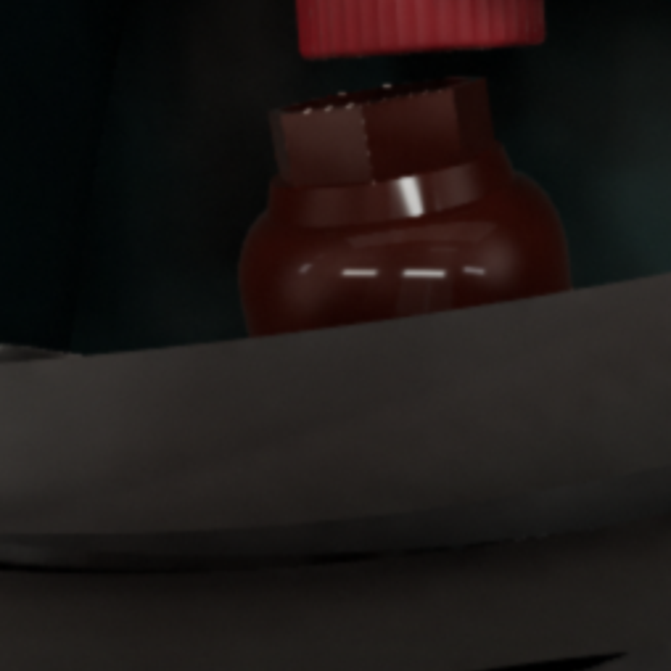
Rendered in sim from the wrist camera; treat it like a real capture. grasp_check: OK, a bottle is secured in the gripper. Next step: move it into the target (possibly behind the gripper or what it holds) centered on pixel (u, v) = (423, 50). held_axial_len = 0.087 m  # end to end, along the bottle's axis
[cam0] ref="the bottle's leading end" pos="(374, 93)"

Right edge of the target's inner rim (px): (530, 44)
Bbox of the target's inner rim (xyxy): [315, 44, 530, 58]
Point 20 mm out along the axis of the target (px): (432, 189)
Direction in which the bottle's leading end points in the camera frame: [-0.15, -0.97, -0.18]
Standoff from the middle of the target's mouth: 5.0 mm
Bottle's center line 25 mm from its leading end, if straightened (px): (388, 276)
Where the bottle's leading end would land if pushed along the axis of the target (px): (371, 54)
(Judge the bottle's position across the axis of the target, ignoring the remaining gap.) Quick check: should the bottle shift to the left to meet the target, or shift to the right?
It should shift to the right.
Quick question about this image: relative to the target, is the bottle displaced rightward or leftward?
It's displaced leftward.
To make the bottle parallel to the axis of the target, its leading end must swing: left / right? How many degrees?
Right, 5°
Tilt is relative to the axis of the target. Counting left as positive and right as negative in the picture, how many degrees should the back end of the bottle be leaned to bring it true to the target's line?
5°
